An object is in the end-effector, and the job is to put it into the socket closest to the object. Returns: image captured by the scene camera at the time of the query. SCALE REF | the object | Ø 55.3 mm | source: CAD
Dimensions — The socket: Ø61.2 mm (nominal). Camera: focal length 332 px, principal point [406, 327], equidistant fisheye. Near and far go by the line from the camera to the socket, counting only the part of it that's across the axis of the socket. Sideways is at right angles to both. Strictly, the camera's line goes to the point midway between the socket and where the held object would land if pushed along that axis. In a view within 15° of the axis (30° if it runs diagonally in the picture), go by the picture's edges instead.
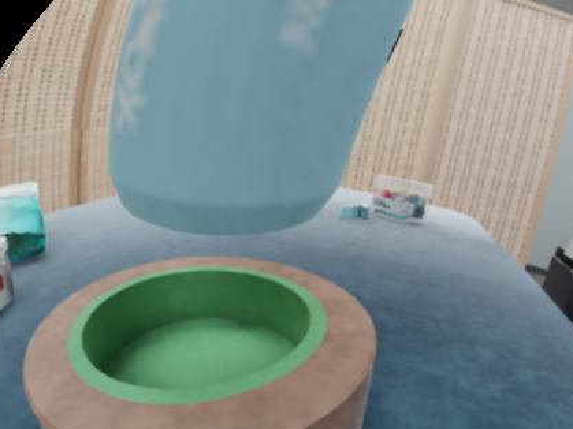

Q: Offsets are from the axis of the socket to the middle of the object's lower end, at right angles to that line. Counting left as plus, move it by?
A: 6.9 mm
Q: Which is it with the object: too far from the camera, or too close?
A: Too far from the camera, 4.1 mm.
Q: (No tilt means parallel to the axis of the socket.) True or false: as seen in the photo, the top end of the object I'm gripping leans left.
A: False
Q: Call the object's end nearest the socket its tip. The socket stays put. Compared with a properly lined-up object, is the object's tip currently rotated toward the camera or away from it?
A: The tip is rotated 15° away from the camera.
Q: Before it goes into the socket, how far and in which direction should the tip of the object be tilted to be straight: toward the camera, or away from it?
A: 15° toward the camera
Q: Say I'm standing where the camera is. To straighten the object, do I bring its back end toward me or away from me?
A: Away
